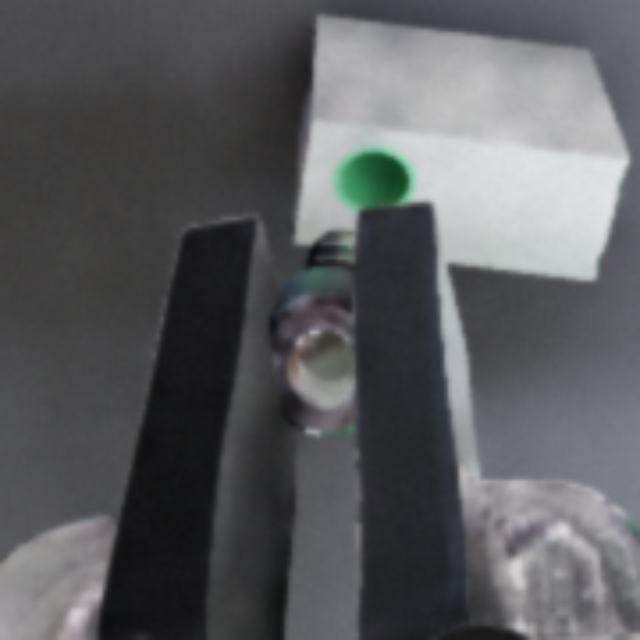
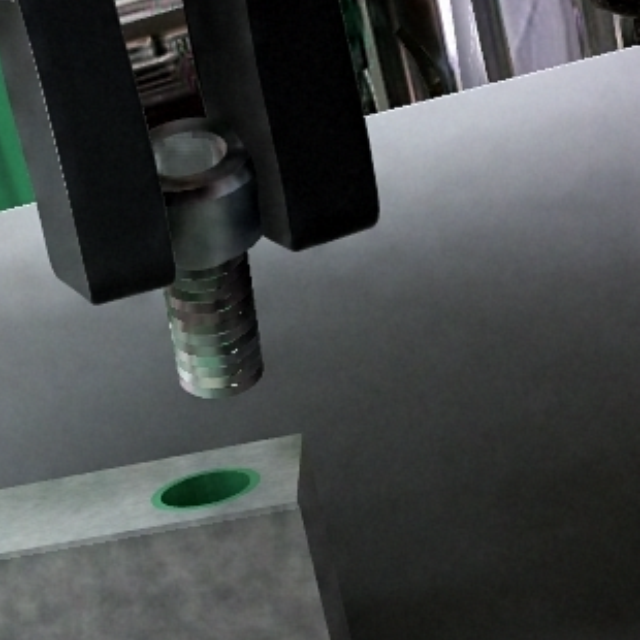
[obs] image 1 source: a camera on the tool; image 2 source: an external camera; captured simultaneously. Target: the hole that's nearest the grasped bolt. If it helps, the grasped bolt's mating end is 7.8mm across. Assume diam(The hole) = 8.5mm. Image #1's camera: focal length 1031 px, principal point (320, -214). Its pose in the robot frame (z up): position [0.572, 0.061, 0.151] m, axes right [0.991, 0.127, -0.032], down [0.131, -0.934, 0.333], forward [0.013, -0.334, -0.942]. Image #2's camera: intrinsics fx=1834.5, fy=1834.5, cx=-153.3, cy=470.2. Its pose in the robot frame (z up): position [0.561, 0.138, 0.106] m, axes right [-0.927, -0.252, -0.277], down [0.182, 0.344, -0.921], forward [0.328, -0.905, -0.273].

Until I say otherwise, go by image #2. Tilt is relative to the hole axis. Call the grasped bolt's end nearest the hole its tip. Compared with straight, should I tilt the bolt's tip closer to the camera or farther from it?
Closer to the camera.
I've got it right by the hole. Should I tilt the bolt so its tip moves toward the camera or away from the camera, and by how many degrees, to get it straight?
Tip toward the camera, 23°
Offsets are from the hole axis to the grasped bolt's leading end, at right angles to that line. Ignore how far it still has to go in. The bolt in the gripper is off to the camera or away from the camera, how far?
Away from the camera, 3.5 mm.
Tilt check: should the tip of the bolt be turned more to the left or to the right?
right
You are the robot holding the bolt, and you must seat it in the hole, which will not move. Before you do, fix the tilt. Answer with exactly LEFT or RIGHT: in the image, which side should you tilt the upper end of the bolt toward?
LEFT
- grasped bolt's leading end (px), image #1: (341, 264)
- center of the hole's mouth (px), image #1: (374, 180)
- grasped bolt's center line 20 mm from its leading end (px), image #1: (328, 347)
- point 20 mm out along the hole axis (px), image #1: (378, 314)
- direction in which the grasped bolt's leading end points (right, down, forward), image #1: [0.09, 0.07, 0.99]
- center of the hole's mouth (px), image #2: (205, 488)
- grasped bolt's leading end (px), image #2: (221, 371)
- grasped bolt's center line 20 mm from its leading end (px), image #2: (192, 194)
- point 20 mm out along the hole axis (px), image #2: (156, 286)
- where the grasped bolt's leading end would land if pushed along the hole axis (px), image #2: (243, 467)
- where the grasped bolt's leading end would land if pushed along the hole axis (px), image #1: (342, 203)
